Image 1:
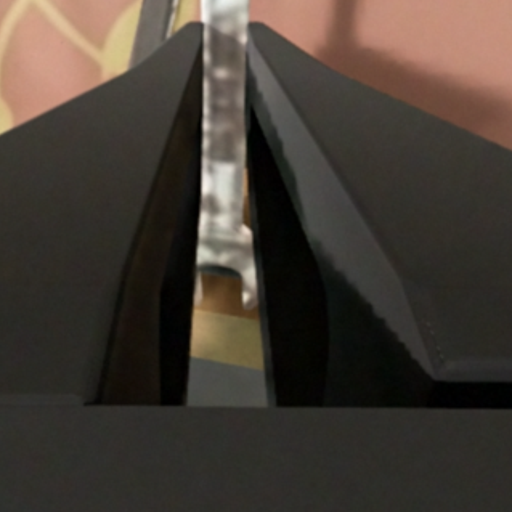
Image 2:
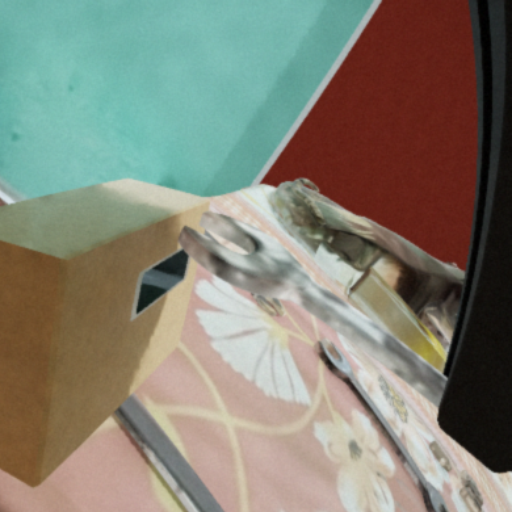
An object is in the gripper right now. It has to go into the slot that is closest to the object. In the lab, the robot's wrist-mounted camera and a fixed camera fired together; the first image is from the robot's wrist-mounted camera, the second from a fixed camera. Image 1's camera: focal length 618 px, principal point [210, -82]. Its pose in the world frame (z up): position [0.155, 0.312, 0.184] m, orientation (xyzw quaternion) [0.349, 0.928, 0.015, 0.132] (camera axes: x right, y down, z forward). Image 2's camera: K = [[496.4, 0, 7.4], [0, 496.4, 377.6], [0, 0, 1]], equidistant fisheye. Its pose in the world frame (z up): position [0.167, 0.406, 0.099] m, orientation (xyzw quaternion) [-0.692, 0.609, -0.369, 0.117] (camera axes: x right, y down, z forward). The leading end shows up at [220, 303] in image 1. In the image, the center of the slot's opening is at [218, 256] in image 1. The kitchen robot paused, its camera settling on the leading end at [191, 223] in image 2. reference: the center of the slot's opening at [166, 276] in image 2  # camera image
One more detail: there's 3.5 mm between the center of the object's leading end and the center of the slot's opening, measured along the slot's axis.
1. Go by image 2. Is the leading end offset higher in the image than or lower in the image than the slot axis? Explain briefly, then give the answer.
Leading end at [191, 223], slot at [166, 276]
Gap along the axis ≈ 3.5 mm
Pushed straight in, it lands at [171, 217]
Its miss has a component of 57.3 px up in the image
Scale that way ≈ 5.77 px/mm
Offset = 57.3 / 5.77 = 9.9 mm
Answer: higher
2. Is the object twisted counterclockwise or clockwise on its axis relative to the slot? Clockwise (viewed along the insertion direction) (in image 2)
counterclockwise
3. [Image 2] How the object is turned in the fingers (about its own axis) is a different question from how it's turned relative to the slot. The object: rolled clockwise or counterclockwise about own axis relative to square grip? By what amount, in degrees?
6° clockwise
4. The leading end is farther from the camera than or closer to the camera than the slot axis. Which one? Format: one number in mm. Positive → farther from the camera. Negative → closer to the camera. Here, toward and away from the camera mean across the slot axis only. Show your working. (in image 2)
Image 2: leading end at [191, 223], slot at [166, 276]
Image 1: leading end at [220, 303], slot at [218, 256]
Let g be the gap along the axis, d the offset away from image 2's camera, and s the offset downward in image 2
s ≈ -9.9 mm
In image 2 it looks 1.5 mm out along the axis: 0.96 g + 0.28 d + 0.02 s = 1.5
In image 1 it looks -1.0 mm across the axis (right is positive): -0.8 d + 0.6 s = -1.0
Solving: g = 3.6 mm, d = -6.2 mm
Answer: -6.2
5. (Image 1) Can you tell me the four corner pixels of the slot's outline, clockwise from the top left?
[169, 232], [275, 248], [271, 281], [160, 263]
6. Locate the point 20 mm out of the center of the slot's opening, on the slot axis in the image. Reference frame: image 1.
[209, 197]
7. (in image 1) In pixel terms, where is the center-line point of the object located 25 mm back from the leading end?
[223, 204]
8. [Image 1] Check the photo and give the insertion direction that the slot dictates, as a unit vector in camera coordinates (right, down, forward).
[0.10, 0.86, 0.50]
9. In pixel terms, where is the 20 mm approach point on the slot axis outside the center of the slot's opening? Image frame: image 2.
[272, 314]
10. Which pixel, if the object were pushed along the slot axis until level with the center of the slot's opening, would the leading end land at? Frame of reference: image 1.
[221, 312]
